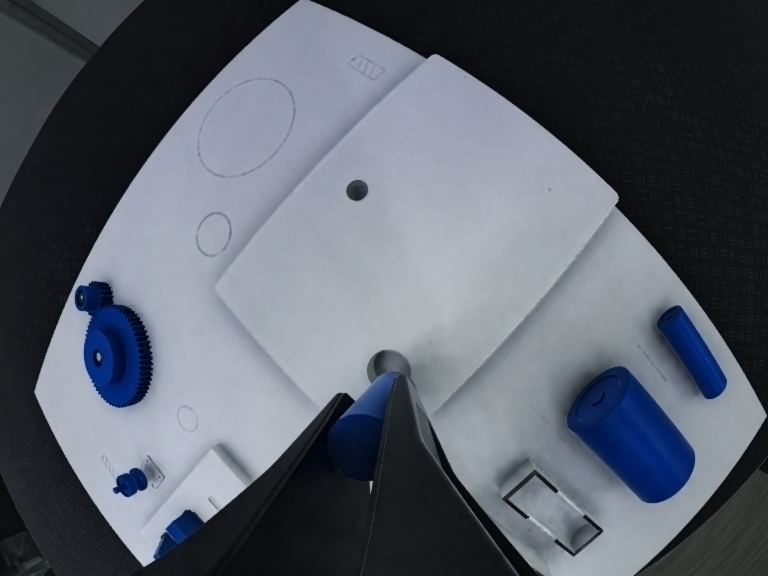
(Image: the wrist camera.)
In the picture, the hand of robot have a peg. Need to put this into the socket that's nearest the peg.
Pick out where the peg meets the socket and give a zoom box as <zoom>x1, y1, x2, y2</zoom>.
<zoom>330, 310, 480, 460</zoom>
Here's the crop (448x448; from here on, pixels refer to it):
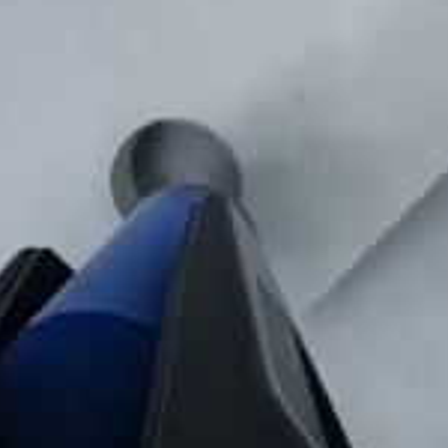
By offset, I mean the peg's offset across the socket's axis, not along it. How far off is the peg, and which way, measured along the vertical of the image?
5.2 mm toward the bottom
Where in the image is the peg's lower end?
[191, 250]
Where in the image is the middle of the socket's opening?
[174, 183]
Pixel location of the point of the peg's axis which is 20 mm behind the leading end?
[161, 301]
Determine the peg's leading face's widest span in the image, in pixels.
140
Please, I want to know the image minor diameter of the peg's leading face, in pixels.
132
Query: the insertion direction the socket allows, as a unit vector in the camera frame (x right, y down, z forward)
[0.17, 0.06, 0.98]
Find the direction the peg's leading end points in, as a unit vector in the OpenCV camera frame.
[0.17, 0.04, 0.98]
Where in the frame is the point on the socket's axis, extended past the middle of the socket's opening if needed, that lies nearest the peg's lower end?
[154, 205]
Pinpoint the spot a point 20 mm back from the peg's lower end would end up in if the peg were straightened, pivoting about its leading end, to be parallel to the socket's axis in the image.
[162, 297]
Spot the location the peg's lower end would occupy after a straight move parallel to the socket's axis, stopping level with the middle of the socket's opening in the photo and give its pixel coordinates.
[207, 223]
